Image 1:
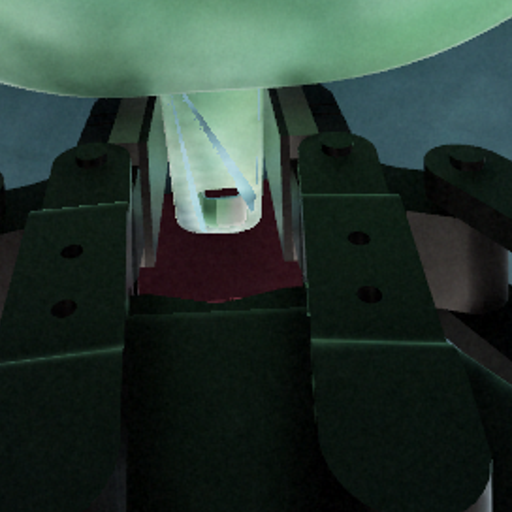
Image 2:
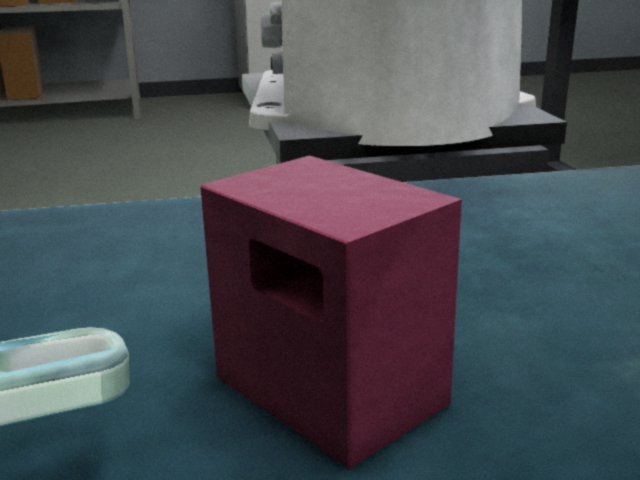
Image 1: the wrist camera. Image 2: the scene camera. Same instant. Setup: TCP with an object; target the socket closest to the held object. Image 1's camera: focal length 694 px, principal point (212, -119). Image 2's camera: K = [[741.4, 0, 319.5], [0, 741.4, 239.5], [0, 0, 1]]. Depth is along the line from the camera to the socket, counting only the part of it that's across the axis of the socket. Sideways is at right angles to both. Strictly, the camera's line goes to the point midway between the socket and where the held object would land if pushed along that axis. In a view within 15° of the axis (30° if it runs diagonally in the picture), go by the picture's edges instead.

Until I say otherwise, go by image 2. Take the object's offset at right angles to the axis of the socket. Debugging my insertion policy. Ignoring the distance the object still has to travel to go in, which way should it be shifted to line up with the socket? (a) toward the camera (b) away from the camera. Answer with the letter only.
a

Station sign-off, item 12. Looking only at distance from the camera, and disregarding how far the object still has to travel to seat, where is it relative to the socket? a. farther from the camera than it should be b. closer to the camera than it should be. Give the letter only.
a

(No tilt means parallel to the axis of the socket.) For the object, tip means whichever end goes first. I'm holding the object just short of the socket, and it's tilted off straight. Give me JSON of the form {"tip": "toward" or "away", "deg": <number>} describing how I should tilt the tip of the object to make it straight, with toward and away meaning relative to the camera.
{"tip": "away", "deg": 6}

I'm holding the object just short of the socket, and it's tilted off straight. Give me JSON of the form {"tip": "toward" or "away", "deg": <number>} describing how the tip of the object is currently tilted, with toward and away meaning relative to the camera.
{"tip": "toward", "deg": 6}

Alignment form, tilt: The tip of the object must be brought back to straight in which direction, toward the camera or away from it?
The tip must be brought back 6° away from the camera.

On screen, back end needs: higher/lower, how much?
Lower, 11°

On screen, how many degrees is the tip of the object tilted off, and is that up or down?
11°, down

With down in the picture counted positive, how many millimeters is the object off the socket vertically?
3 mm
